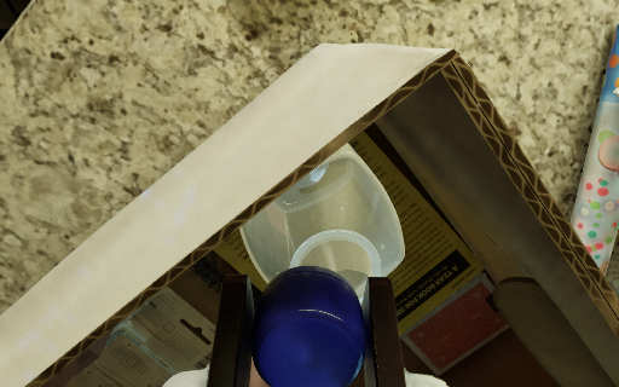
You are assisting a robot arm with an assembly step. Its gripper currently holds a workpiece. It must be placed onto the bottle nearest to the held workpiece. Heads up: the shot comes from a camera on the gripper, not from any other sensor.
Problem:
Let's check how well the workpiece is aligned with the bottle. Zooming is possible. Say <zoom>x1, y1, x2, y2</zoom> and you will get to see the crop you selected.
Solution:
<zoom>180, 137, 430, 387</zoom>
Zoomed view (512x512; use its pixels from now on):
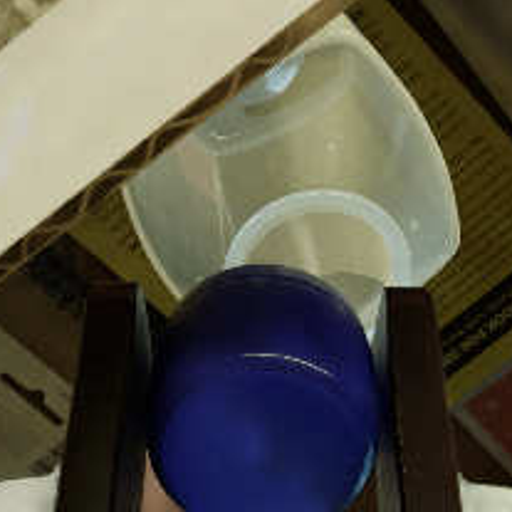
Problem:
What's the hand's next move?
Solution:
Tilt the workpiece's rear end 6° right, pivoting on its leading end. Move the workpiece 11.1 mm right and 5.2 mm away from the camera. Then guide it straight on.
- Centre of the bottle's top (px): [336, 338]
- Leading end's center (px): [263, 350]
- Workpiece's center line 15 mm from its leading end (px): [263, 418]
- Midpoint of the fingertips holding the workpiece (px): [265, 313]
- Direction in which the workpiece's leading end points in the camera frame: [0.01, -0.35, 0.94]
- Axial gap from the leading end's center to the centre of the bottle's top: 5.9 mm
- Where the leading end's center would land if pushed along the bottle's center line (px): [259, 328]
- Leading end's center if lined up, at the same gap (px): [344, 360]
